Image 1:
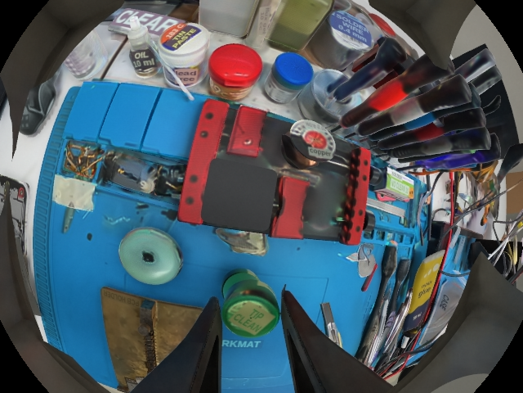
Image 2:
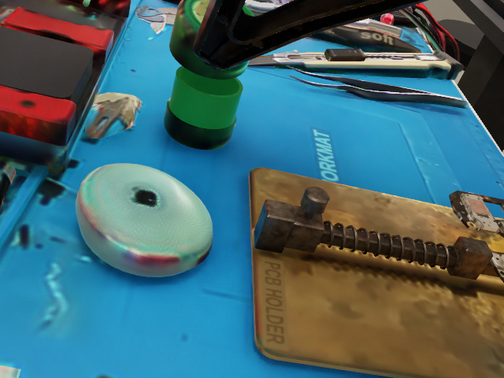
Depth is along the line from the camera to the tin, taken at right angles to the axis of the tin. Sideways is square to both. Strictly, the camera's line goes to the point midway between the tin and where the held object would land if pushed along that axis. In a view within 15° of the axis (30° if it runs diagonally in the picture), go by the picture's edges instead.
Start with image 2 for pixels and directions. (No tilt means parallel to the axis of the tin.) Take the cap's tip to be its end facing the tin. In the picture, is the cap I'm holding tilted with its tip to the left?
Yes
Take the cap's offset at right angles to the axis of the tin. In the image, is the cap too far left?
Yes
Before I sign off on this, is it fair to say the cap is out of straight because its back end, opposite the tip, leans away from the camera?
No
